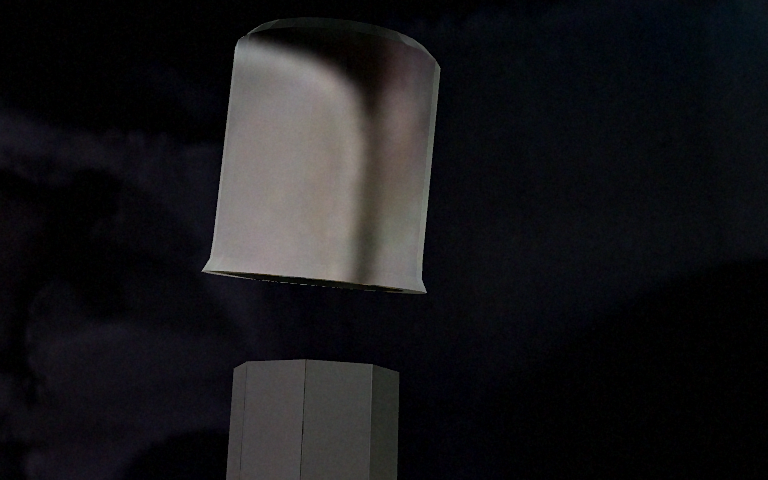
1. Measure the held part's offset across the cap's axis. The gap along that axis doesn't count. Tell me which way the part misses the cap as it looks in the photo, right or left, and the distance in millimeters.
Right, 1.0 millimeters

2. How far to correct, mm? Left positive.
1.0 mm

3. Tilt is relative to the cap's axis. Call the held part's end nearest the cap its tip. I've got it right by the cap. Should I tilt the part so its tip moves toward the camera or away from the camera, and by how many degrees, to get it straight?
Tip toward the camera, 11°

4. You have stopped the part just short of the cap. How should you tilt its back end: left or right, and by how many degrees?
Left, 4°

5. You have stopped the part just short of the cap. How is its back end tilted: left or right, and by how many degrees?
Right, 4°

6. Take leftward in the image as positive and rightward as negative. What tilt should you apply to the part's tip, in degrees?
-4°
